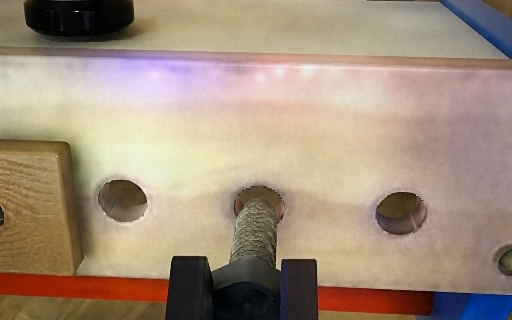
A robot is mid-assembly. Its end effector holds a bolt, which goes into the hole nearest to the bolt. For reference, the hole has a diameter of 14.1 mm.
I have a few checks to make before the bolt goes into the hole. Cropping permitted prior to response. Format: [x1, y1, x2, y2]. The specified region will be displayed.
[170, 120, 320, 270]
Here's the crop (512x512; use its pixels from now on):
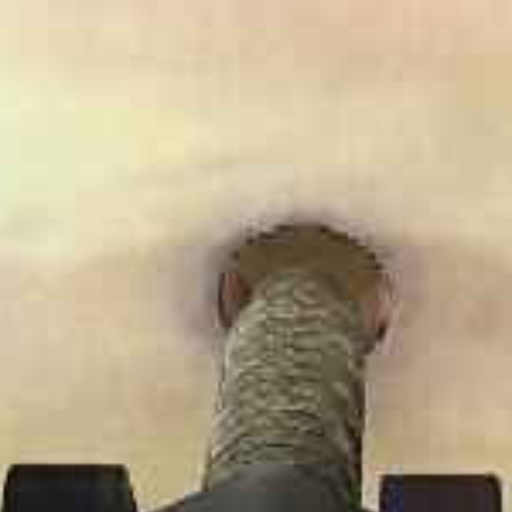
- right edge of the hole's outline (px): x=387, y=311
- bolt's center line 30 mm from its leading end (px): x=282, y=496
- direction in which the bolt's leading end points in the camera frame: [0.05, -0.37, 0.93]
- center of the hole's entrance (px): x=304, y=301
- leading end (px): x=301, y=306
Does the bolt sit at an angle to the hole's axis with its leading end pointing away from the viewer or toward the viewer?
away
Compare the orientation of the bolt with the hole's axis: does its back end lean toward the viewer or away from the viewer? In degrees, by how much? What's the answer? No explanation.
toward, 2.2°
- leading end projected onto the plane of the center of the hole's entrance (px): x=302, y=296
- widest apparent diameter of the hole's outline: 167 px
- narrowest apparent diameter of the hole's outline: 146 px
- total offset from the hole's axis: 0.5 mm
